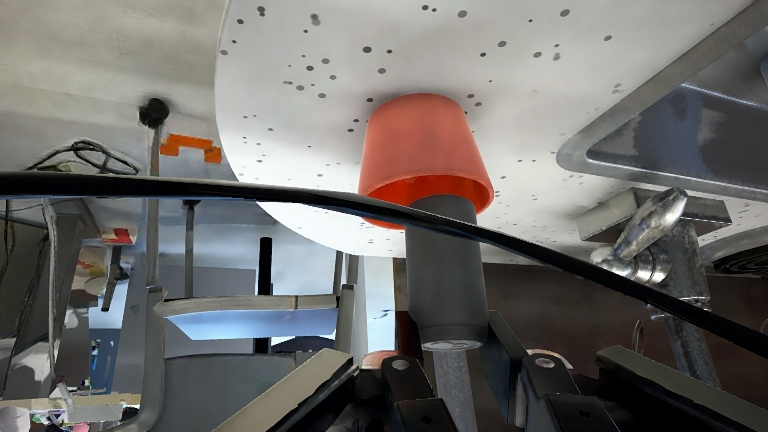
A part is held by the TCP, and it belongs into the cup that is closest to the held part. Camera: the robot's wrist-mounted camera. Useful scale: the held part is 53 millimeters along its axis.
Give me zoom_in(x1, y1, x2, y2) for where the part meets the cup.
zoom_in(330, 50, 630, 350)
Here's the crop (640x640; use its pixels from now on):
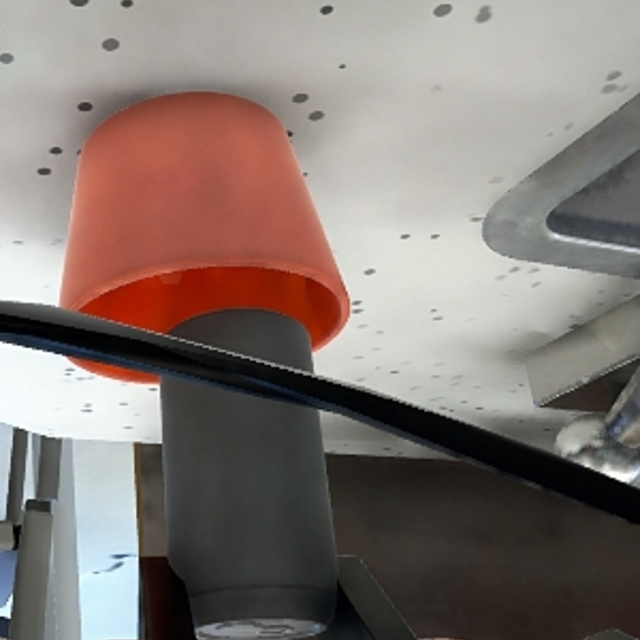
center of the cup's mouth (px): [201, 332]
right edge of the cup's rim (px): [341, 316]
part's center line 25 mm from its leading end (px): [243, 465]
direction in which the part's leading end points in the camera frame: [-0.02, -0.90, 0.43]
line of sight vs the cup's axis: 66 deg
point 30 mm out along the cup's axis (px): [218, 481]

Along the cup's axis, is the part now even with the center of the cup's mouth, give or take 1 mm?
no
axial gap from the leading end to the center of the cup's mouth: 4.9 mm
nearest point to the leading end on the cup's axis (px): [204, 355]
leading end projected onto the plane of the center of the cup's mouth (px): [229, 313]

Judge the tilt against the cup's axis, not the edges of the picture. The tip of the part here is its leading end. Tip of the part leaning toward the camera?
No

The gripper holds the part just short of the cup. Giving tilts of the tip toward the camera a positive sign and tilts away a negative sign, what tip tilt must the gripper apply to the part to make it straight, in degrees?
+3°

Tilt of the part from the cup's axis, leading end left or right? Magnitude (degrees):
2 deg right

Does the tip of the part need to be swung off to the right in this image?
No.

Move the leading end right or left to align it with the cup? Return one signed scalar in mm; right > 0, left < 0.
-5.7

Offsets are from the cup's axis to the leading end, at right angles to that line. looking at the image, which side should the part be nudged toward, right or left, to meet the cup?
left

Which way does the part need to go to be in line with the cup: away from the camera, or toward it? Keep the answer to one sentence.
It needs to go away from the camera.

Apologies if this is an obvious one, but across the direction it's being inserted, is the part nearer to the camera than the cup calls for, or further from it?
nearer
